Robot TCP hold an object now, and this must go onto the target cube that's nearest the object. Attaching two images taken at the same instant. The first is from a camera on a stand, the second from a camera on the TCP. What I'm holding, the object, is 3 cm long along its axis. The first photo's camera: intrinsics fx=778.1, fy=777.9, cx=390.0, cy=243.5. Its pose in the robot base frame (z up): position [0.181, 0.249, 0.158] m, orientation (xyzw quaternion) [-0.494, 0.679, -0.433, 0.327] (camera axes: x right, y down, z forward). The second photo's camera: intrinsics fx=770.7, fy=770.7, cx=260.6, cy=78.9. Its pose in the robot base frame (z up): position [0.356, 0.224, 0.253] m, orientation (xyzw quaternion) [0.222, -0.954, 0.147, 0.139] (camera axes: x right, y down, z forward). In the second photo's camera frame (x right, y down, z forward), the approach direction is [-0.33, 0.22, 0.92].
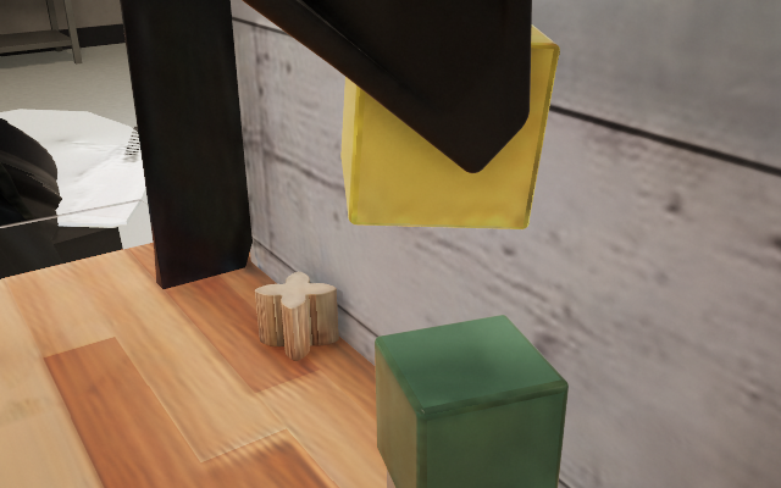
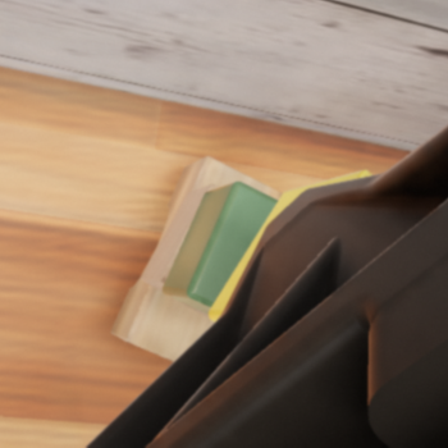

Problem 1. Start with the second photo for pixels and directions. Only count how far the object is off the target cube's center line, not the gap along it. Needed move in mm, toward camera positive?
-4.3 mm
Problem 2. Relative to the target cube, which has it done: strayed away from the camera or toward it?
toward
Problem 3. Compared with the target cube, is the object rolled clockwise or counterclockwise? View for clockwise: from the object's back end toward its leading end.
Clockwise
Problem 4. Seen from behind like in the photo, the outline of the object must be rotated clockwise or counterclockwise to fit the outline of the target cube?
counterclockwise
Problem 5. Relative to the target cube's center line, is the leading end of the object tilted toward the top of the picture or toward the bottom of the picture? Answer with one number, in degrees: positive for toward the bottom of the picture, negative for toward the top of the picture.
3
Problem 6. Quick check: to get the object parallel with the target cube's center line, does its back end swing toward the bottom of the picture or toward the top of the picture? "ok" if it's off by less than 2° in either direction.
Down
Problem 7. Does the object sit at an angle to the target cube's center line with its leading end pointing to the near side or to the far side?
Near side
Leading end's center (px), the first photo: (427, 192)
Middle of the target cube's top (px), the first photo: (466, 357)
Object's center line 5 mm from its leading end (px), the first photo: (430, 165)
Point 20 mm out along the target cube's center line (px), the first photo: (469, 263)
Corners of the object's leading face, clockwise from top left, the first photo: (340, 159), (491, 165), (529, 231), (348, 226)
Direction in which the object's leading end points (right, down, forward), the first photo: [-0.08, 0.89, 0.45]
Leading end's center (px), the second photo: (301, 293)
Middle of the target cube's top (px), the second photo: (264, 260)
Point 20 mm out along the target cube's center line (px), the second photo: (296, 260)
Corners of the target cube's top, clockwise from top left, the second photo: (237, 177), (337, 228), (293, 345), (185, 296)
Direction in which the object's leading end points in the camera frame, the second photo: [-0.42, 0.25, 0.87]
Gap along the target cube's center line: 34.1 mm
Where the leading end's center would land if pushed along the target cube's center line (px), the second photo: (246, 288)
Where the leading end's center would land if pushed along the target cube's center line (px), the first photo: (427, 359)
